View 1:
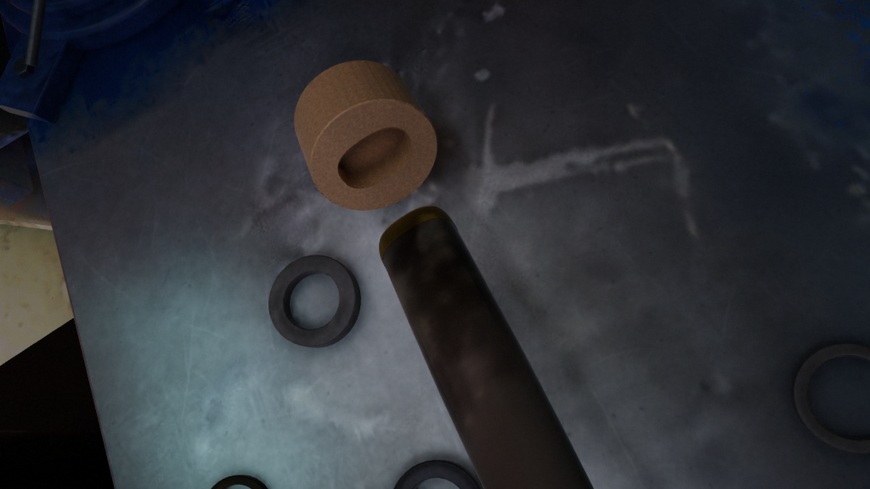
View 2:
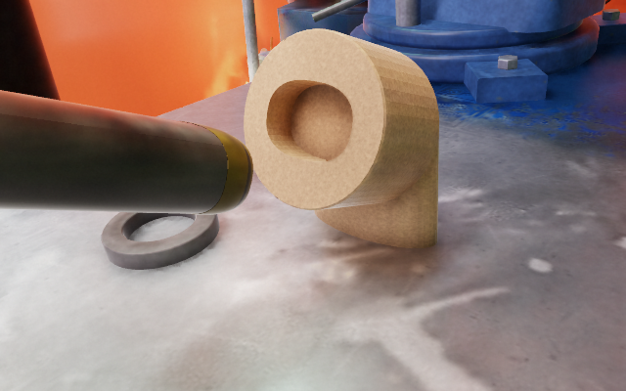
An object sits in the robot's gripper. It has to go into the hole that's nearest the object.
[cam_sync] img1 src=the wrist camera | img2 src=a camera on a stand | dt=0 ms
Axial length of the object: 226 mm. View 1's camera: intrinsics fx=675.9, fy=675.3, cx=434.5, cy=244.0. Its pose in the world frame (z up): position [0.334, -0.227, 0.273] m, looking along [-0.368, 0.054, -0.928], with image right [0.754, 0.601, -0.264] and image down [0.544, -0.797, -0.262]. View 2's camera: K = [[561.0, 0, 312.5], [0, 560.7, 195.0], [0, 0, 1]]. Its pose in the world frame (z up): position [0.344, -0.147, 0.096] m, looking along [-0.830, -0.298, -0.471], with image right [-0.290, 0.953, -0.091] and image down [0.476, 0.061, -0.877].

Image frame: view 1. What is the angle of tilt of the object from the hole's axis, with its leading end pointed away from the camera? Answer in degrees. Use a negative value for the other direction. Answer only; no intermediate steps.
5
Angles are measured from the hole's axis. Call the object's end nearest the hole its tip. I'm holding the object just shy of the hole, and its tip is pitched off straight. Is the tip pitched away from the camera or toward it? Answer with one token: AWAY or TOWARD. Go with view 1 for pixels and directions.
AWAY
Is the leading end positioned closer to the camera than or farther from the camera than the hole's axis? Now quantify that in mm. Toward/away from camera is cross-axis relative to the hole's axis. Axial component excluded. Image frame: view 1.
farther, 15 mm
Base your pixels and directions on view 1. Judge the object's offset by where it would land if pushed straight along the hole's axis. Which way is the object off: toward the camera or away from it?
Away from the camera, 15 mm.
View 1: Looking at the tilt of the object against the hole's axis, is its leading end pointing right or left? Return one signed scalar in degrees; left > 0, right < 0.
0
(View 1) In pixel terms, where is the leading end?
(412, 231)
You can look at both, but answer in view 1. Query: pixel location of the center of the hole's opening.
(376, 158)
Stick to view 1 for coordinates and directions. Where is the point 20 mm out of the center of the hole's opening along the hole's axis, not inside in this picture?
(390, 187)
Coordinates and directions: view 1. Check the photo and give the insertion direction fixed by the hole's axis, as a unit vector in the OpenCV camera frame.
[-0.34, -0.64, 0.69]
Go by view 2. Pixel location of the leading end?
(216, 170)
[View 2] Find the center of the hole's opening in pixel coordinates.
(306, 120)
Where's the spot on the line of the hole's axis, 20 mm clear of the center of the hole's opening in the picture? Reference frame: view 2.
(259, 116)
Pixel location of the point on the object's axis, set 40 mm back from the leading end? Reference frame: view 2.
(69, 154)
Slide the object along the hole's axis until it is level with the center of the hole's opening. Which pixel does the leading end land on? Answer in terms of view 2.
(293, 169)
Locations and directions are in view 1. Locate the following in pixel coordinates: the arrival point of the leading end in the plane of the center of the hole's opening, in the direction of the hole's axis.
(389, 184)
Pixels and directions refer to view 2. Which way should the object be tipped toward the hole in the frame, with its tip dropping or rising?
rising
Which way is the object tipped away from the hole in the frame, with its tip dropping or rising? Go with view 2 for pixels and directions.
dropping
